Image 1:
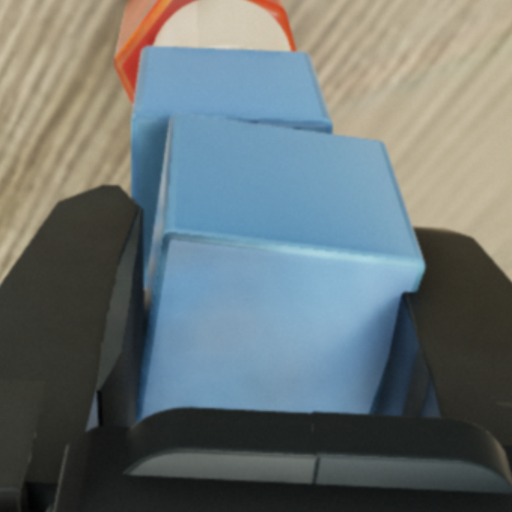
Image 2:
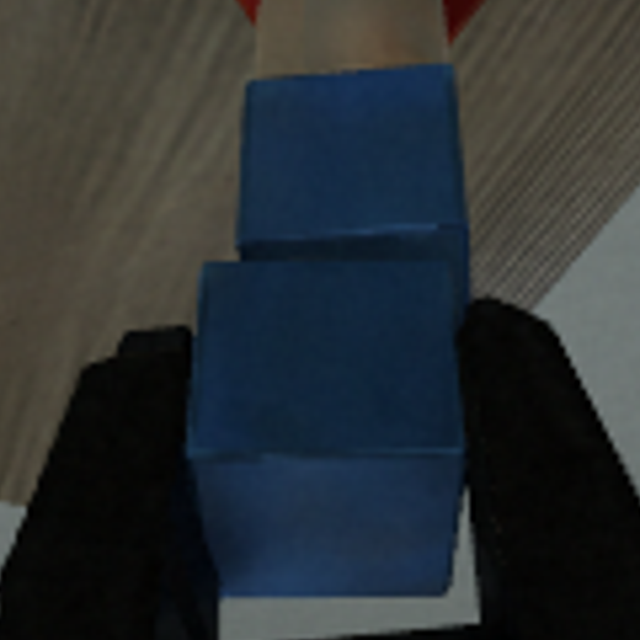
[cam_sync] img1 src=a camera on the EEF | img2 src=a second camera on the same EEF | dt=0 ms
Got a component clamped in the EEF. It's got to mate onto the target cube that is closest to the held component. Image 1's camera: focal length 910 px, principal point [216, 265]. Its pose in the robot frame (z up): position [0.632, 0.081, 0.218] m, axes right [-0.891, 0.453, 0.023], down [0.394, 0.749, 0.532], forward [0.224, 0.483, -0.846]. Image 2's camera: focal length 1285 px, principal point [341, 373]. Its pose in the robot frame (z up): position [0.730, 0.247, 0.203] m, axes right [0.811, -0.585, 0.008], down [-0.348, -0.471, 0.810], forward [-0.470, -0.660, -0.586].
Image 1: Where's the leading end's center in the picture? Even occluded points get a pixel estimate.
[260, 217]

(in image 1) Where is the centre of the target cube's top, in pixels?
[227, 209]

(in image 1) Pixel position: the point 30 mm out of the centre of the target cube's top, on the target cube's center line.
[235, 330]

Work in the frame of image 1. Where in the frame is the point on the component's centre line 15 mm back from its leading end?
[266, 280]

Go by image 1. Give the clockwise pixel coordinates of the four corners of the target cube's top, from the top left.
[129, 112], [335, 120], [313, 295], [130, 290]

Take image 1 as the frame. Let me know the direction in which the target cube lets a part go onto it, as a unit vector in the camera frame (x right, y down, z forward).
[-0.02, -0.53, 0.85]

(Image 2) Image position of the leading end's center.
[326, 341]

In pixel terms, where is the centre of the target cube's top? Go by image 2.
[361, 310]

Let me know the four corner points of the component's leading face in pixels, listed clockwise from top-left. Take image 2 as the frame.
[199, 257], [452, 256], [436, 413], [217, 414]

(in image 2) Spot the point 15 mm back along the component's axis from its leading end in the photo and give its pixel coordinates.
[327, 435]

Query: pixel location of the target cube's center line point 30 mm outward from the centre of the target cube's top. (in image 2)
[365, 515]

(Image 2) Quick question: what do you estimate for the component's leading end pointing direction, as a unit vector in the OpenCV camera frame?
[-0.01, -0.77, 0.64]

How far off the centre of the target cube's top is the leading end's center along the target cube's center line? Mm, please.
3.7 mm

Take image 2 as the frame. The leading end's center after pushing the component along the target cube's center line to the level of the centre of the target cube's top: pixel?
[326, 317]

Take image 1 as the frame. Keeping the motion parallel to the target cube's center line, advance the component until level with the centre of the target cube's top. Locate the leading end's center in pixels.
[258, 205]

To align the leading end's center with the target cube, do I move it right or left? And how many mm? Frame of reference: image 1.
4.7 mm left

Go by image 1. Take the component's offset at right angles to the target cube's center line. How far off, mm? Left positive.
-4.7 mm

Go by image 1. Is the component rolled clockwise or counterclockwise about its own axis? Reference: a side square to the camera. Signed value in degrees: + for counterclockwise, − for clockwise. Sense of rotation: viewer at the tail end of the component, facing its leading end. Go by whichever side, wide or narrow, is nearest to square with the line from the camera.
-15.0

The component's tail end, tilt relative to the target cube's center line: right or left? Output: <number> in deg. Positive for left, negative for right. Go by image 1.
1.2

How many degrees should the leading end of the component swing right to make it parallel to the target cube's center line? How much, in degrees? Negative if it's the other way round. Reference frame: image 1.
-1.2

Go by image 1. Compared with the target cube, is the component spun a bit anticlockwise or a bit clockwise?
clockwise

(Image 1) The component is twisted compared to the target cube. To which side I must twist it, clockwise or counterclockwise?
Counterclockwise

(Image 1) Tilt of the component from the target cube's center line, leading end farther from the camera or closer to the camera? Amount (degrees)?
3.6° closer

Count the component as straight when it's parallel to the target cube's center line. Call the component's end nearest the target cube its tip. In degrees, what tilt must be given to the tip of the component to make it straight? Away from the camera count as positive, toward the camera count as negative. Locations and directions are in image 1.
+3.6°

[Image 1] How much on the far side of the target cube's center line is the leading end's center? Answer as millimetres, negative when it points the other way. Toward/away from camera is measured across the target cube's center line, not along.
-0.2

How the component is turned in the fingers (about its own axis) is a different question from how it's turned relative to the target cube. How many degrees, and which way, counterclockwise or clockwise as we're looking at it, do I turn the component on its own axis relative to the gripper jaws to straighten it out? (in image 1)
6.8 degrees counterclockwise
